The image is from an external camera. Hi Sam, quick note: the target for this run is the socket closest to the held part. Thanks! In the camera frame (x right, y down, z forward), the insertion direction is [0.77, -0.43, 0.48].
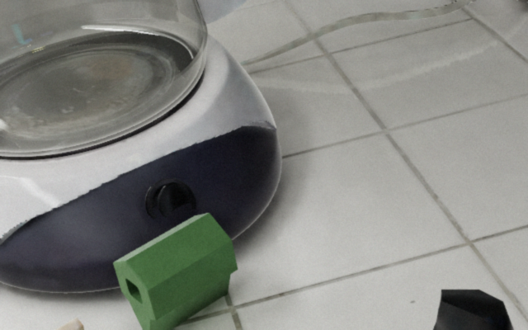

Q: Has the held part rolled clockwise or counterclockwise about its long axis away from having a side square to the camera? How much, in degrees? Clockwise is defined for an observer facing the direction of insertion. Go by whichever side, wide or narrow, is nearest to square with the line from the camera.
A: Hard to tell from this view: somewhere between 5 degrees counterclockwise and 40 degrees counterclockwise. A closer look or another angle would help.
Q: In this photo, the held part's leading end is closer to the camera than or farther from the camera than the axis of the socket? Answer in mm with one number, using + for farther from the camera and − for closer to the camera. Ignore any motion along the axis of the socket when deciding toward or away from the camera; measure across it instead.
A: 0.3
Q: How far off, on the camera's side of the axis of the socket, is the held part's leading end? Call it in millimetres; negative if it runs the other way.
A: -0.3
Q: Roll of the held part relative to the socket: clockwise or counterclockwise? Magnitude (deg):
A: Unclear from this view: probably between 33 degrees clockwise and 1 degree counterclockwise. A closer look or another angle would help.
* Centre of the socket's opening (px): (134, 291)
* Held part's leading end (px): (80, 323)
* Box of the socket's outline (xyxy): [124, 276, 143, 305]
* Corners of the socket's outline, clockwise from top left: (124, 276), (138, 287), (143, 305), (129, 294)
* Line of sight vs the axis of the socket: 73 degrees
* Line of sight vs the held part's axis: 75 degrees
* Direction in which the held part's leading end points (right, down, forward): [0.76, -0.42, 0.49]
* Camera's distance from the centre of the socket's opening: 38.0 cm
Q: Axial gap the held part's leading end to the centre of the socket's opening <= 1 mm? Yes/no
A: No
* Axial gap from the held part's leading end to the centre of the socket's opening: 25.5 mm
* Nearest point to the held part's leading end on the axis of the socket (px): (80, 323)
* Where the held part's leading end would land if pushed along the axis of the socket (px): (134, 291)
